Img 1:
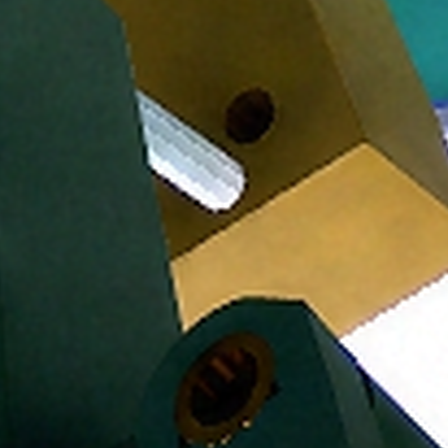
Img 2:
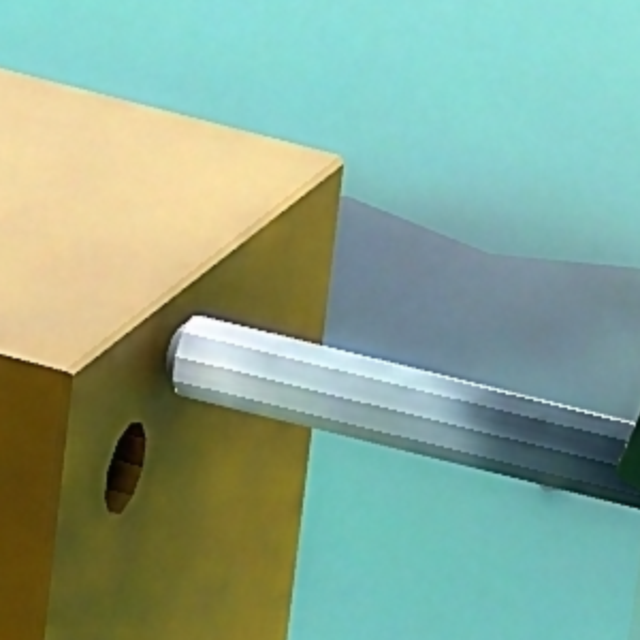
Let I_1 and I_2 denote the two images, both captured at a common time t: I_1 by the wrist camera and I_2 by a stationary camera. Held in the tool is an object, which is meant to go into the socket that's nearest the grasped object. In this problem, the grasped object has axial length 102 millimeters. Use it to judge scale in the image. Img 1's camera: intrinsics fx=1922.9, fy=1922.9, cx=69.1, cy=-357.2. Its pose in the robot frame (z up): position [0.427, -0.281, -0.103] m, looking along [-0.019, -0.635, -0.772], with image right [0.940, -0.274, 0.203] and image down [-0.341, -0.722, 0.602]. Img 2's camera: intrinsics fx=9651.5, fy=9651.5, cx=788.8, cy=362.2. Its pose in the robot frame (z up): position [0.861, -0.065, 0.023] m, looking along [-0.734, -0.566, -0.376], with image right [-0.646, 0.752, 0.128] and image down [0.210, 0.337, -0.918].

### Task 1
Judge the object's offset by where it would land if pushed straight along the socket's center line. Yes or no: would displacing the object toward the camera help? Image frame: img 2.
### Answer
Yes
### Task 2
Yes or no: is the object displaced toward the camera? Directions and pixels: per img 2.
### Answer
No
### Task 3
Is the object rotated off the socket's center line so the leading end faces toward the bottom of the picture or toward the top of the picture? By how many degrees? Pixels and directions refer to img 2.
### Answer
1° down
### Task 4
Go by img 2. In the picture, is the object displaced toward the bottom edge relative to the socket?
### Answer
No
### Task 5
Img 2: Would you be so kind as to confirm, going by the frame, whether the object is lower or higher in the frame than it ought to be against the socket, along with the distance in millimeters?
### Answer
Higher, 8 mm
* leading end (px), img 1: [227, 188]
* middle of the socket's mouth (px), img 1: [248, 116]
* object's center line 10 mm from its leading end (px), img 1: [175, 151]
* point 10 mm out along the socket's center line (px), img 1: [198, 77]
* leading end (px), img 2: [176, 352]
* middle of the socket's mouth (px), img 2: [125, 468]
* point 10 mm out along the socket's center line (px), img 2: [264, 505]
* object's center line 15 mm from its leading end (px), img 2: [384, 403]
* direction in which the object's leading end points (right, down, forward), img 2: [-0.93, -0.23, 0.29]
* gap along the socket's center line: 1 mm
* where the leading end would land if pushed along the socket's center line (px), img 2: [164, 349]
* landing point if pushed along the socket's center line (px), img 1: [231, 191]
